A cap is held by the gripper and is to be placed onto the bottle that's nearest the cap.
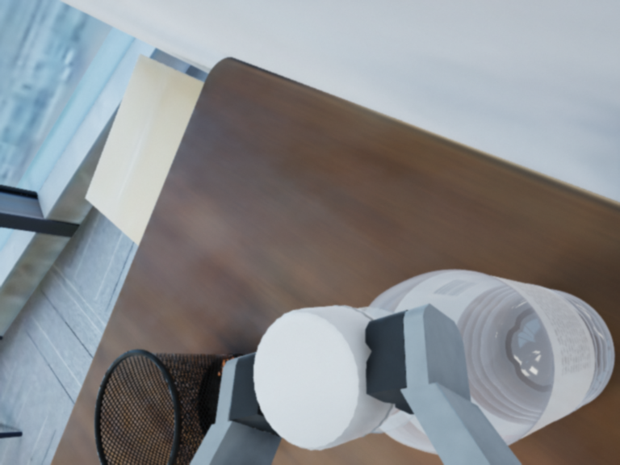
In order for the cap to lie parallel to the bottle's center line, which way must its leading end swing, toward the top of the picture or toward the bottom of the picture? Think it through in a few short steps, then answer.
Leading end at (346, 369)
10 mm back along its center line: (323, 374)
If it were straight, that would be at (322, 371)
The difference has a component of 2.5 px toward the bottom of the picture
At about 4.47 px/mm, that's 2.5 / 4.47 = 0.6 mm
Its rear end leans asin(0.6 / 10) = 3° that way, so its leading end points toward the top of the picture
Answer: down

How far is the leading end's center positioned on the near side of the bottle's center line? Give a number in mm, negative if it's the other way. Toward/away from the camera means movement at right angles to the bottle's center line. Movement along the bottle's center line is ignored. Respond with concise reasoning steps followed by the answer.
Leading end at (346, 369), bottle at (368, 368)
Gap along the axis ≈ 14.3 mm
Pushed straight on, it lands at (376, 366)
Its miss has a component of 7.8 px to the near side
Scale that way ≈ 3.19 px/mm
Offset = 7.8 / 3.19 = 2.4 mm
Answer: 2.4

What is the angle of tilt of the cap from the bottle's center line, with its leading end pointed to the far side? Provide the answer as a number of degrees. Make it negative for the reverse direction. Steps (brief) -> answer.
Leading end at (346, 369)
10 mm back along its center line: (323, 374)
If it were straight, that would be at (322, 371)
The difference has a component of 0.6 px to the near side
At about 3.47 px/mm, that's 0.6 / 3.47 = 0.2 mm
Its rear end leans asin(0.2 / 10) = 1° that way, so its leading end points to the far side
Answer: 1

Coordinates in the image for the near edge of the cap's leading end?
(402, 363)

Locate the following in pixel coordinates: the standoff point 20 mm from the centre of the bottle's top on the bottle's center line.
(324, 373)

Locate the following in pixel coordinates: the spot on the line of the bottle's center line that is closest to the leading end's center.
(338, 371)
